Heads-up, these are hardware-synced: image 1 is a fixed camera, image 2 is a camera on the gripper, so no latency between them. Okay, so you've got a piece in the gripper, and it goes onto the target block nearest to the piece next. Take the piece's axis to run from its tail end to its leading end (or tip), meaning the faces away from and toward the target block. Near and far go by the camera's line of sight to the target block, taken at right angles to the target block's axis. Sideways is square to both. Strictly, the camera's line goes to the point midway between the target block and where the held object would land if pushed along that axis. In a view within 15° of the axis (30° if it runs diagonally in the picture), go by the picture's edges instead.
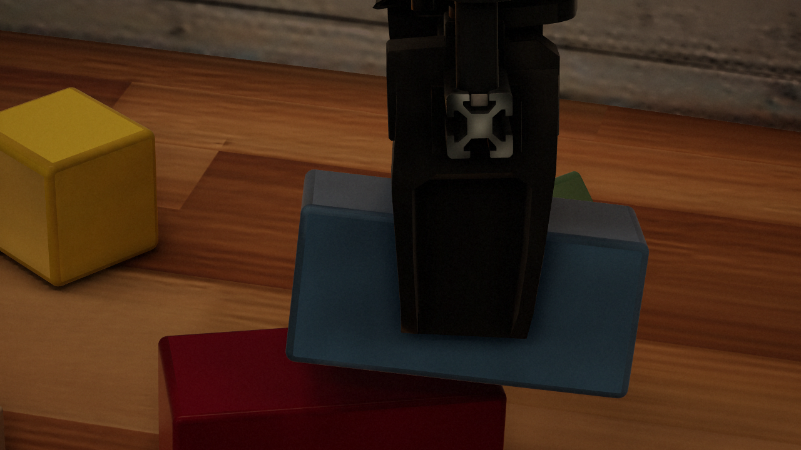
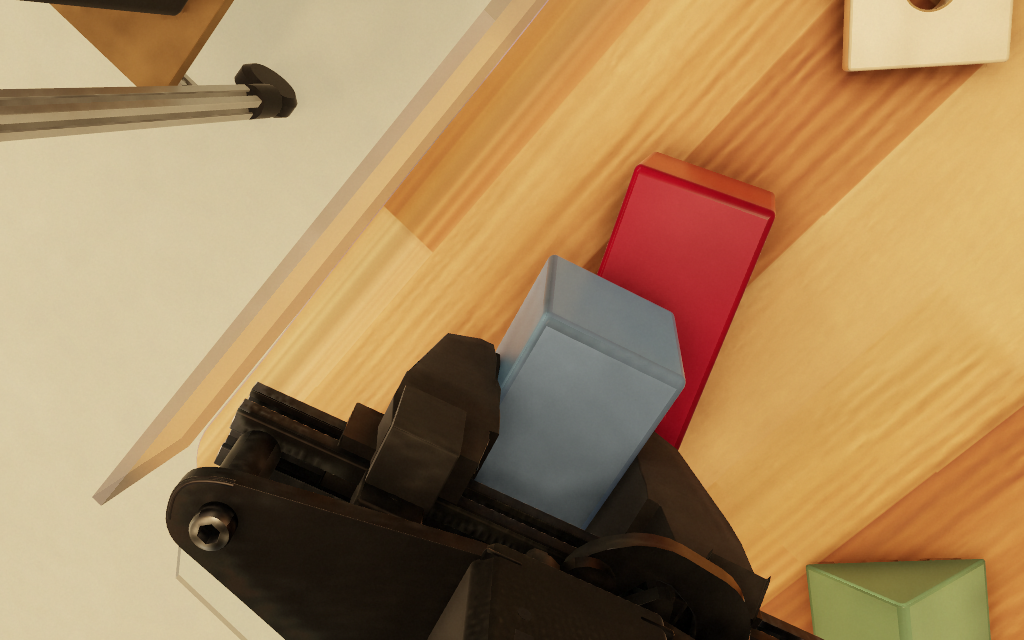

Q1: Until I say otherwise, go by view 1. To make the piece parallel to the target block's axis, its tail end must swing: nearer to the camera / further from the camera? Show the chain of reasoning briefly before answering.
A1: Leading end at [454, 358]
10 mm back along its center line: [461, 304]
If it were straight, that would be at [455, 309]
The difference has a component of 6.9 px further from the camera
At about 2.9 px/mm, that's 6.9 / 2.9 = 2.4 mm
Its tail end leans asin(2.4 / 10) = 14° that way, so its leading end points nearer to the camera
Final answer: Nearer
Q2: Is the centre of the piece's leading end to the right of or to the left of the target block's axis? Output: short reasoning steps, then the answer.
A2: Leading end at [454, 358], target block at [329, 363]
Gap along the axis ≈ 8.8 mm
Pushed straight on, it lands at [452, 400]
Its miss has a component of 123.5 px to the right
Scale that way ≈ 5.54 px/mm
Offset = 123.5 / 5.54 = 22.3 mm
Final answer: Right
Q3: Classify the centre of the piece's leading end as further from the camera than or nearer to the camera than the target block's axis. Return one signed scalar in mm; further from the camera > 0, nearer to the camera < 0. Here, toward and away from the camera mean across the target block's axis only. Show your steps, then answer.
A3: View 1: leading end at [454, 358], target block at [329, 363]
View 2: leading end at [544, 396], target block at [652, 326]
Let g be the gap along the axis, d the offset away from view 1's camera, and s the offset to the right in view 1
s ≈ 22.3 mm
In view 1 it looks 1.1 mm out along the axis: 0.85 g + 0.53 d - 0.01 s = 1.1
In view 2 it looks -14.7 mm across the axis (right is positive): 0.99 d - 0.14 s = -14.7
Solving: g = 8.8 mm, d = -11.7 mm
Final answer: -11.7
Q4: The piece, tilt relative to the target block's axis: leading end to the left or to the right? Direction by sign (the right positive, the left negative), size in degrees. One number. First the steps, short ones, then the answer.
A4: Leading end at [454, 358]
10 mm back along its center line: [461, 304]
If it were straight, that would be at [455, 309]
The difference has a component of 5.7 px to the right
At about 5.7 px/mm, that's 5.7 / 5.7 = 1.0 mm
Its tail end leans asin(1.0 / 10) = 6° that way, so its leading end points to the left
Final answer: -6
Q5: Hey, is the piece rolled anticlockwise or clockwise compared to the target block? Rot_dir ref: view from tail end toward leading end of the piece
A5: Clockwise
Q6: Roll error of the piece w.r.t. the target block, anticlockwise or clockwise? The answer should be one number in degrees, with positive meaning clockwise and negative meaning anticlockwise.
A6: 11
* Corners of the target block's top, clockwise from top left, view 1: [156, 333], [476, 310], [508, 393], [172, 420]
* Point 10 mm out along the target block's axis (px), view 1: [330, 316]
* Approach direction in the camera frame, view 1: [-0.02, 0.88, 0.48]
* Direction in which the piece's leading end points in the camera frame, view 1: [-0.12, 0.96, 0.25]
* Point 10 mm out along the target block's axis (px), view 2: [647, 339]
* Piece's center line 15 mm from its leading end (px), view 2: [539, 437]
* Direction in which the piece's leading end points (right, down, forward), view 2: [0.09, -0.45, 0.89]
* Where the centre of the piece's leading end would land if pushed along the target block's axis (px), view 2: [553, 383]
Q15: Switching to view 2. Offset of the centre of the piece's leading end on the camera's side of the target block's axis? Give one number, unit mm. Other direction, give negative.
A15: -21.9
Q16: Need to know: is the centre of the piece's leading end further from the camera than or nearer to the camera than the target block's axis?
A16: Further
